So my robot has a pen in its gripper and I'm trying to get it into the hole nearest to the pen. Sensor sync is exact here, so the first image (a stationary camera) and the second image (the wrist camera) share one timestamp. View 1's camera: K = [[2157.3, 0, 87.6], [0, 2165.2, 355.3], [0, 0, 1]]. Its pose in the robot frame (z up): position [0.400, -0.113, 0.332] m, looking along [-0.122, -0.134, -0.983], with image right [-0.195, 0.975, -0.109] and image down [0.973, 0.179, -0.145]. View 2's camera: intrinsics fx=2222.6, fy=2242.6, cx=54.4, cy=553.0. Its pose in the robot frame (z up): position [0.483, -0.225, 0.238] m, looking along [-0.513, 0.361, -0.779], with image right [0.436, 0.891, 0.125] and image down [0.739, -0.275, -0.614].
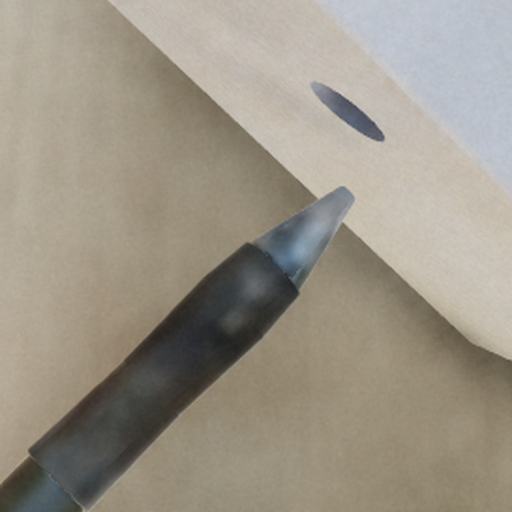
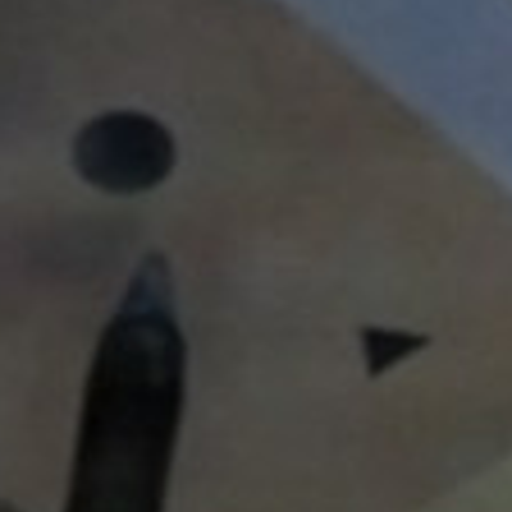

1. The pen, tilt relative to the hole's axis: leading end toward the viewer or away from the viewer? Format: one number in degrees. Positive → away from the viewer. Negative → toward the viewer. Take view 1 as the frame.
-1

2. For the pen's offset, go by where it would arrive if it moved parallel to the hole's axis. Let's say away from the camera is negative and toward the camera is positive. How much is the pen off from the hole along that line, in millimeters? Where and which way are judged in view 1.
-8.0 mm

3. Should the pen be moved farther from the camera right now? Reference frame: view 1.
No
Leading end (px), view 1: (349, 191)
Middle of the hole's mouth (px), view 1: (347, 111)
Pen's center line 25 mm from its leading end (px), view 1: (204, 337)
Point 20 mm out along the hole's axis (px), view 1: (242, 244)
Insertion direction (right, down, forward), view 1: [0.62, -0.78, 0.05]
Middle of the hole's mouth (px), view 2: (123, 153)
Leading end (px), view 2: (156, 257)
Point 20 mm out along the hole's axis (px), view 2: (122, 288)
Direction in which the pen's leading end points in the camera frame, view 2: [0.13, -0.77, 0.63]
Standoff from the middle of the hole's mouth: 5.9 mm
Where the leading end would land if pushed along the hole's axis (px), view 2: (156, 219)
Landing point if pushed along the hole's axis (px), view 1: (378, 154)
